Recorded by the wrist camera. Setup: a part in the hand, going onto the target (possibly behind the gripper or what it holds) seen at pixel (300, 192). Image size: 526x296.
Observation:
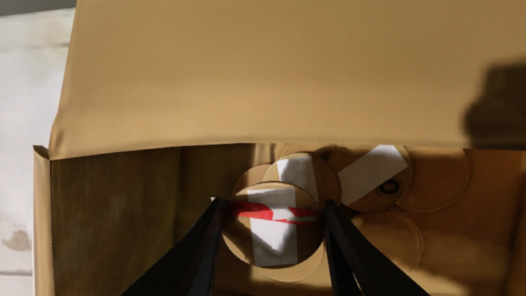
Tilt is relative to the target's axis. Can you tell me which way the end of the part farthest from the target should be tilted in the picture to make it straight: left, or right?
Left
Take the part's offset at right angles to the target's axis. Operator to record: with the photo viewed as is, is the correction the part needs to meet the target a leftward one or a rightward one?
Rightward
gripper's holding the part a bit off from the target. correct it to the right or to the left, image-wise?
to the right
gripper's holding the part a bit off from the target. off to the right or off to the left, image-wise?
to the left
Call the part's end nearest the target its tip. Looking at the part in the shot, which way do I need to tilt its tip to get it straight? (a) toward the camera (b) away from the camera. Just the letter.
b
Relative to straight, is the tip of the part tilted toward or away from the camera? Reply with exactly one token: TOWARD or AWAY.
TOWARD
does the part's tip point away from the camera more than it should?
no
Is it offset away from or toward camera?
Away
